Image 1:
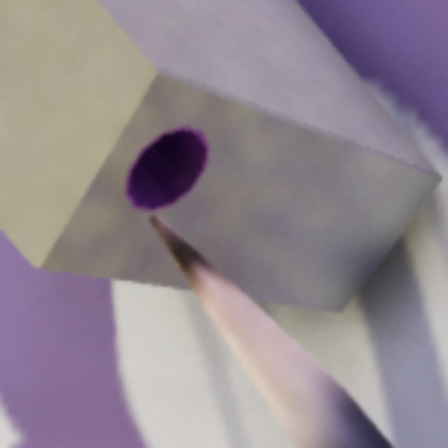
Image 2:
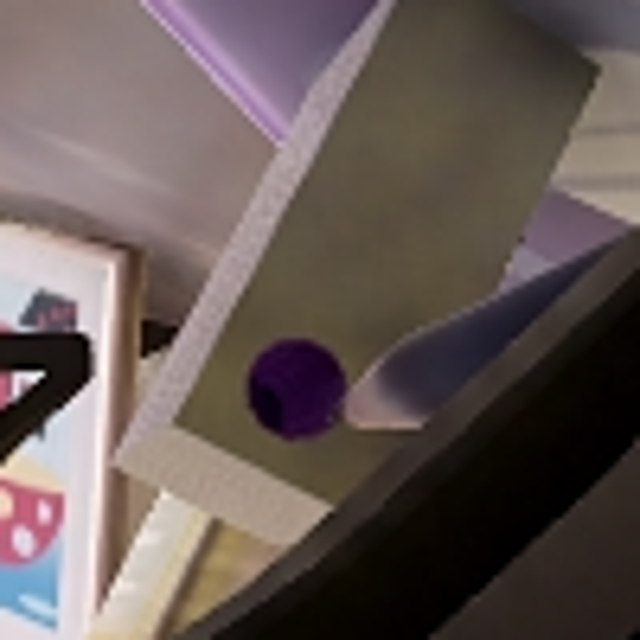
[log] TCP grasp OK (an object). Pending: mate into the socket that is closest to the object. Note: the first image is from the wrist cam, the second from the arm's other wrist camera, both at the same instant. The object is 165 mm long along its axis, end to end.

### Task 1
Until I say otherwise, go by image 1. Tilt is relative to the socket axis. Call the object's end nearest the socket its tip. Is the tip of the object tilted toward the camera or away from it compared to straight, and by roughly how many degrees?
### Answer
Toward the camera, 3.3°
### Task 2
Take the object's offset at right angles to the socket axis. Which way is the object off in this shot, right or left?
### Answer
It's off to the left.
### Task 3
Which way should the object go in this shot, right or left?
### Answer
It should go right.
